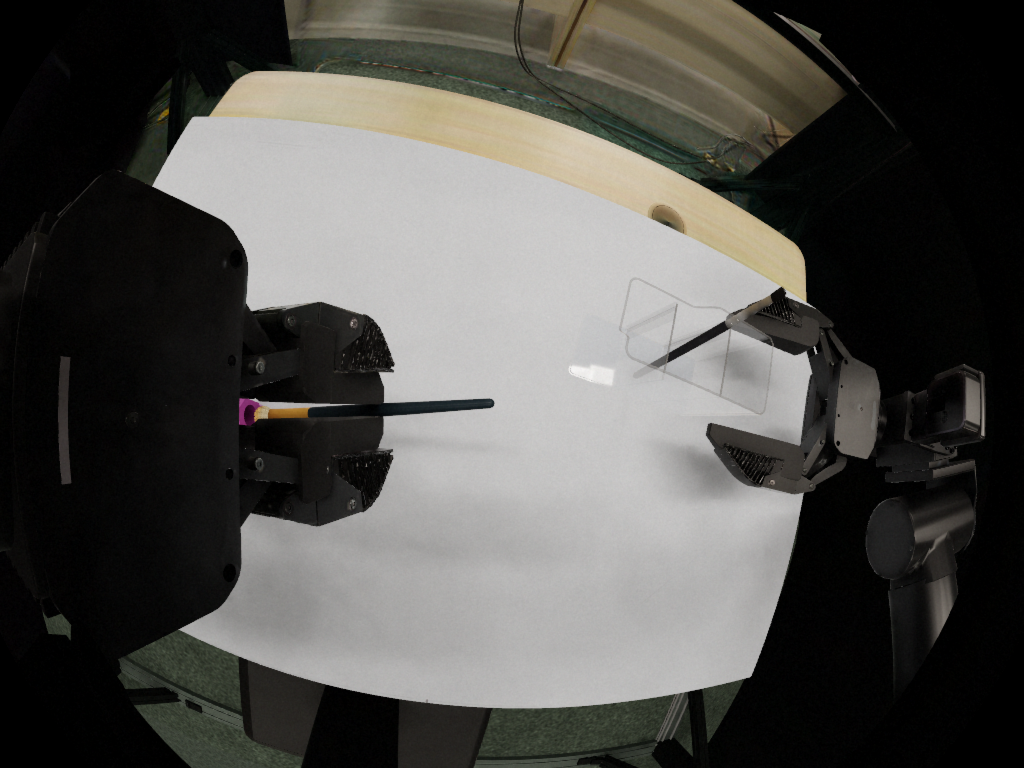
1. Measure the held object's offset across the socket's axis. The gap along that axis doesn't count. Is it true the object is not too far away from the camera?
No
